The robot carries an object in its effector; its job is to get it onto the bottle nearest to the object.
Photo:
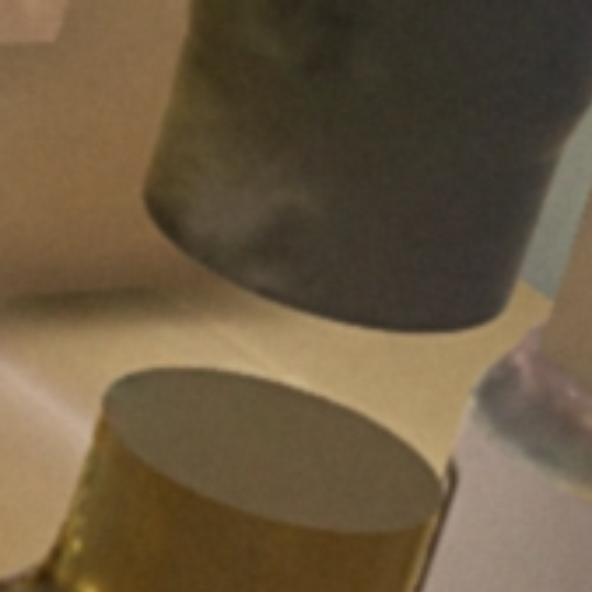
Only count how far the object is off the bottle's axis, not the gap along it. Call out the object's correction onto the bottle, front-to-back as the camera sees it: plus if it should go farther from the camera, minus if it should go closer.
-2.9 mm
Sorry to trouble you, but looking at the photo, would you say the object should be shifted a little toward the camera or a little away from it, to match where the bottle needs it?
toward
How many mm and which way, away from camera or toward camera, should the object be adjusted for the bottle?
2.9 mm toward the camera.
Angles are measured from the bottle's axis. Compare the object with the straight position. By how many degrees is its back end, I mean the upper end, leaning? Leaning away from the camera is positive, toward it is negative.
-2°
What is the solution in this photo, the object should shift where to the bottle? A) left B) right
B
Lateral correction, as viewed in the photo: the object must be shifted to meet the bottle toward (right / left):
Right
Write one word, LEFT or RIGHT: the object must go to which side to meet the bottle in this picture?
RIGHT
